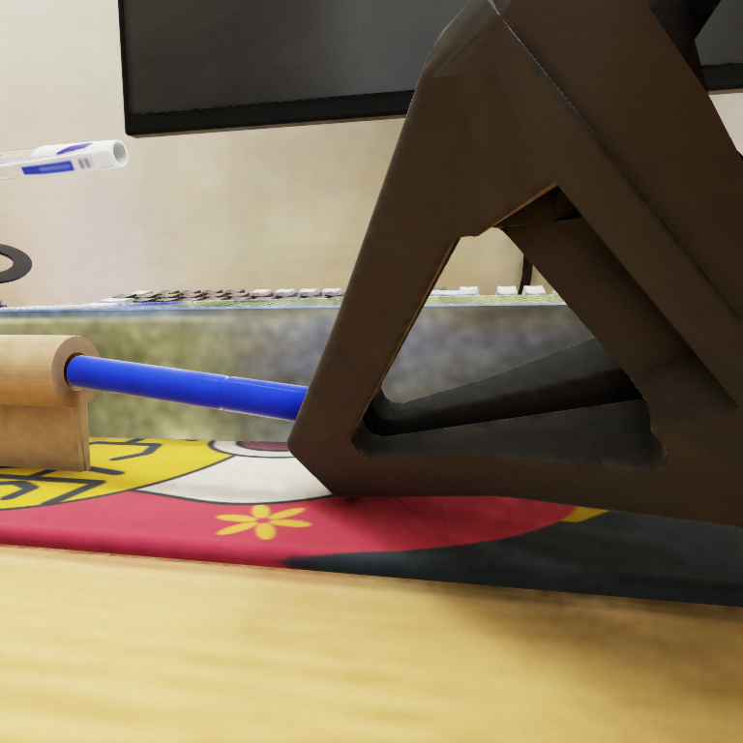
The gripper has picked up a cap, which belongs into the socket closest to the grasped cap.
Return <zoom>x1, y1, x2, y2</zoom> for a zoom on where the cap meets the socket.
<zoom>0, 290, 200, 490</zoom>
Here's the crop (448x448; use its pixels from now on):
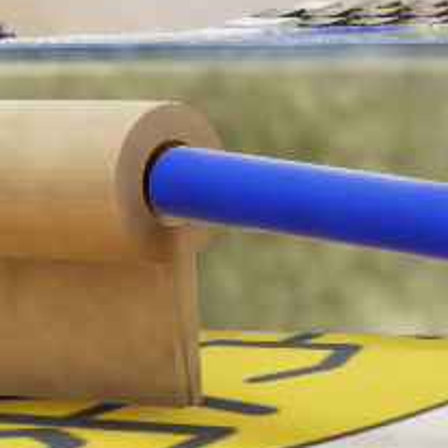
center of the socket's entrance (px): (174, 182)
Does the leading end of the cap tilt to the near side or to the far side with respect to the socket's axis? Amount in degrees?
0°
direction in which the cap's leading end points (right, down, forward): [-0.95, -0.12, 0.28]
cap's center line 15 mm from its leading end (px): (315, 202)
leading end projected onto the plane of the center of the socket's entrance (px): (152, 181)
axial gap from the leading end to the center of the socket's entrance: 2 mm
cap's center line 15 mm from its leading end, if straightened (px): (317, 185)
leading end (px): (173, 181)
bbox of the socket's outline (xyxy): [142, 139, 204, 226]
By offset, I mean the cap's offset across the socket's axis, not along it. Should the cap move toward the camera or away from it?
away
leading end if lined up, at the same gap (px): (195, 183)
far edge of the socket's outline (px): (204, 183)
